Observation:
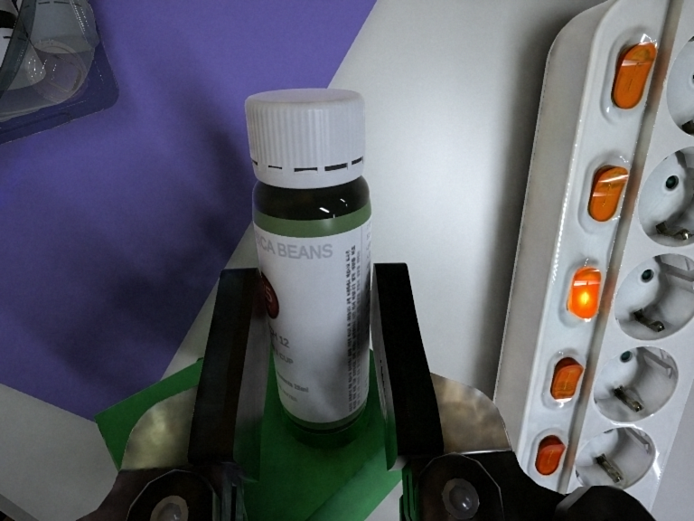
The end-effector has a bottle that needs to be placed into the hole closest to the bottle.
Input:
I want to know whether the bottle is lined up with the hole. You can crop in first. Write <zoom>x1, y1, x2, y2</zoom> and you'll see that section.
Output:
<zoom>130, 91, 560, 521</zoom>
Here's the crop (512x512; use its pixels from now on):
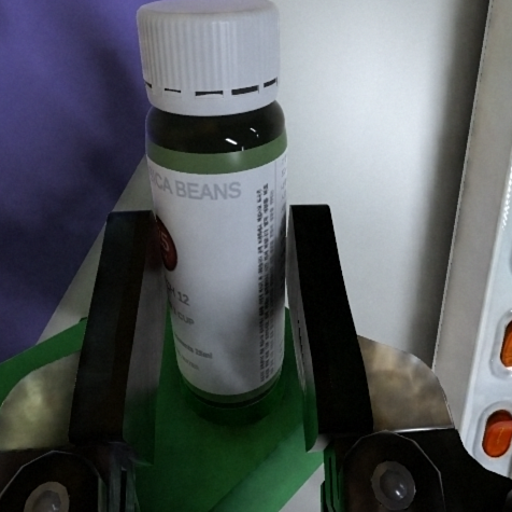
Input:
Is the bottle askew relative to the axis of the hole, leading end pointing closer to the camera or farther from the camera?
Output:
Closer
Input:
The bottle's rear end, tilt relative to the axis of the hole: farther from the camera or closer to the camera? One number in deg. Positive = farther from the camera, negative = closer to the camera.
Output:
2
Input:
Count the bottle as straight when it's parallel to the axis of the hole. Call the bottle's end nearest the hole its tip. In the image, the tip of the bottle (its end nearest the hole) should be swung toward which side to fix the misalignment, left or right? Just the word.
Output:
left
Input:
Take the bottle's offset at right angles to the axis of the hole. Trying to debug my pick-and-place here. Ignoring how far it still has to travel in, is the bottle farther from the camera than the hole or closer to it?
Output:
Closer
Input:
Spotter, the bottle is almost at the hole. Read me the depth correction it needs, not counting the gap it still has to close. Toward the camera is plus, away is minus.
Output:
-1.8 mm
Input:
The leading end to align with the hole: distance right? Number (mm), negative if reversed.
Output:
0.3
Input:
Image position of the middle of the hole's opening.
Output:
(232, 376)
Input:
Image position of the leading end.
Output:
(232, 370)
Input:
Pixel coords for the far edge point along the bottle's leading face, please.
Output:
(234, 333)
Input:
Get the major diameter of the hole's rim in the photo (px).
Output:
106 px
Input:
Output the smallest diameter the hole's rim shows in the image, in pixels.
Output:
90 px
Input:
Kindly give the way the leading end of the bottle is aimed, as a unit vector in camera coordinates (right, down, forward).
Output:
[0.02, 0.87, 0.50]
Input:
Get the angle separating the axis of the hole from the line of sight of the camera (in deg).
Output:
37°
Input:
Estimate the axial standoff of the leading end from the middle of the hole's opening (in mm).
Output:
4.7 mm
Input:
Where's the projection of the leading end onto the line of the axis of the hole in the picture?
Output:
(233, 363)
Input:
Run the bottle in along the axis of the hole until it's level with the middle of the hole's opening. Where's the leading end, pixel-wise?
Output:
(231, 382)
